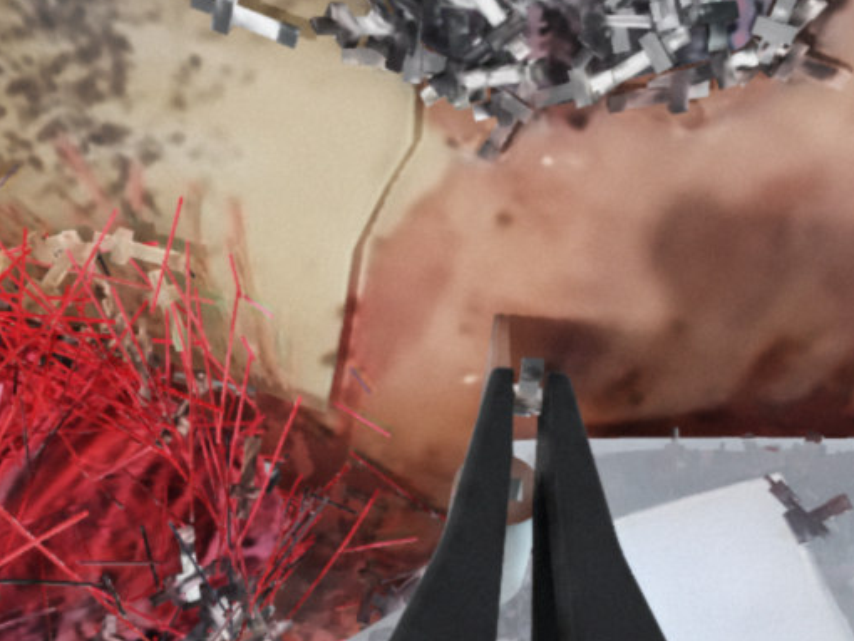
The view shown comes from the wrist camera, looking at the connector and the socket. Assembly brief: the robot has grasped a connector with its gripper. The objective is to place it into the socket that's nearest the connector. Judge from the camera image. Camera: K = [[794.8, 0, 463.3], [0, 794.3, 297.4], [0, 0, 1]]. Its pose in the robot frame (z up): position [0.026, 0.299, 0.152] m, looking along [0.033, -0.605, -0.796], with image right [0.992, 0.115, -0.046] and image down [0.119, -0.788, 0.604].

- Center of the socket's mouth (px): [499, 487]
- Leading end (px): [521, 412]
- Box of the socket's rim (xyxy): [476, 473, 522, 501]
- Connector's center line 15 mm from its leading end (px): [530, 378]
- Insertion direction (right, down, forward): [-0.11, 0.79, 0.60]
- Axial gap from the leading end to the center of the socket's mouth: 20.9 mm
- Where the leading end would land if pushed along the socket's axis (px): [504, 489]
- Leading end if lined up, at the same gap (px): [516, 410]
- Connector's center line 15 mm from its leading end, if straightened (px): [536, 348]
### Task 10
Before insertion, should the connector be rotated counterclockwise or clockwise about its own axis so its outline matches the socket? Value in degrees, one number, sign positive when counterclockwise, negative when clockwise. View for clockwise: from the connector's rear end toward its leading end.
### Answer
1
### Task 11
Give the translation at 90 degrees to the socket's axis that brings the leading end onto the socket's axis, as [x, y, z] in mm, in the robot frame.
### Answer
[-1.0, 0.0, -0.3]
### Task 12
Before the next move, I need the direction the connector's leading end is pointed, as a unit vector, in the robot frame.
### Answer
[0.06, -0.92, -0.40]
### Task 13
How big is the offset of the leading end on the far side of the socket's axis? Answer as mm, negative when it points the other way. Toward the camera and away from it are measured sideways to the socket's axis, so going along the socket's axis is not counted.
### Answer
-0.1
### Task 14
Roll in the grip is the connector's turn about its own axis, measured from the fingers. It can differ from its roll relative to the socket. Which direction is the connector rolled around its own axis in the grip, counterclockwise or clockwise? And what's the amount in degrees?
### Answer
Clockwise, 1°
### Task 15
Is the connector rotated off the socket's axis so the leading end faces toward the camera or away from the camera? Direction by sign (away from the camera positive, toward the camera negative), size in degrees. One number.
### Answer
24
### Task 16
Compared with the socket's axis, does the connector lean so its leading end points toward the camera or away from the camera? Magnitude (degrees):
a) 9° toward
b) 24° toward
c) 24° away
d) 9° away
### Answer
c
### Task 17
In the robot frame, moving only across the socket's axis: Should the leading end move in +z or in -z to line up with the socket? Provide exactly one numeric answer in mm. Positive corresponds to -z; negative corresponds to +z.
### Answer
0.3
